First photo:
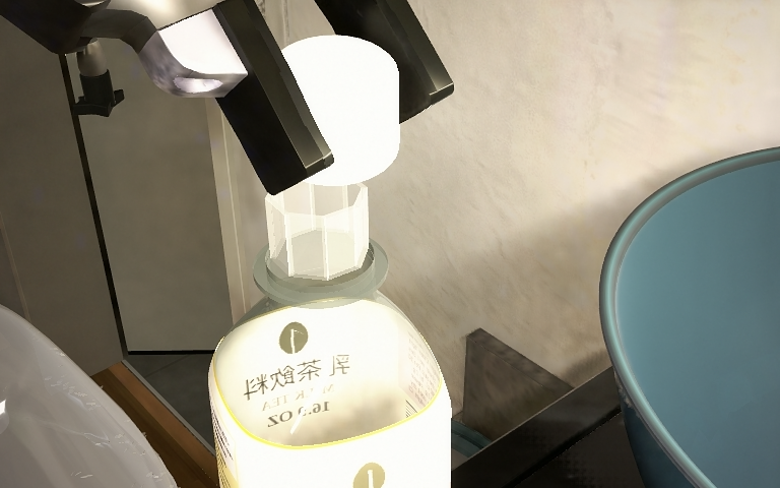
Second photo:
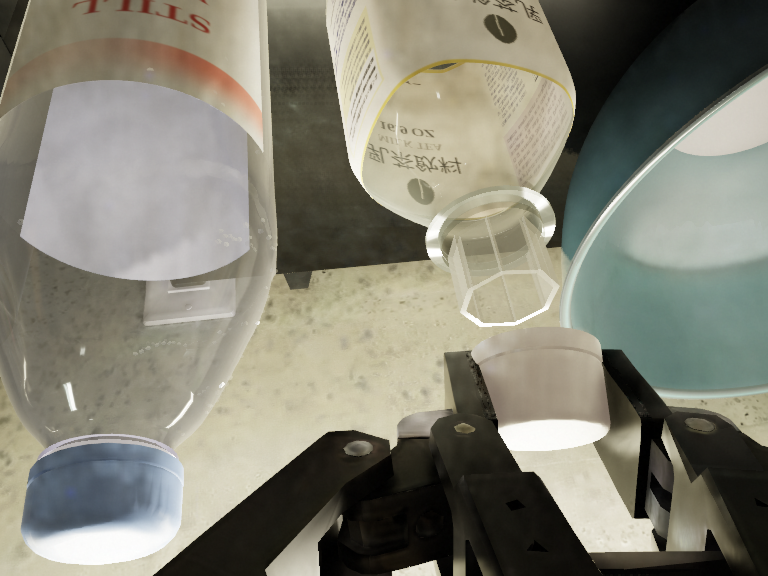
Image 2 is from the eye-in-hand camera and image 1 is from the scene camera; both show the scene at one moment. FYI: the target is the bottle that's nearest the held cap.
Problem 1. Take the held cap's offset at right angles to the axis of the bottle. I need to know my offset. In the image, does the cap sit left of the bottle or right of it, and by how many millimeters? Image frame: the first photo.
Right of it, 4.6 mm

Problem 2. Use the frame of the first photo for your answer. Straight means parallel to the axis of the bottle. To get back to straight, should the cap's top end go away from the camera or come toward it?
Away

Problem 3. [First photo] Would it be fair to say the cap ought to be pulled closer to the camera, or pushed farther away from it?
pushed

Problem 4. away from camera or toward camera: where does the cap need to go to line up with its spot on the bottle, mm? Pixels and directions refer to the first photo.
away from camera, 0.6 mm
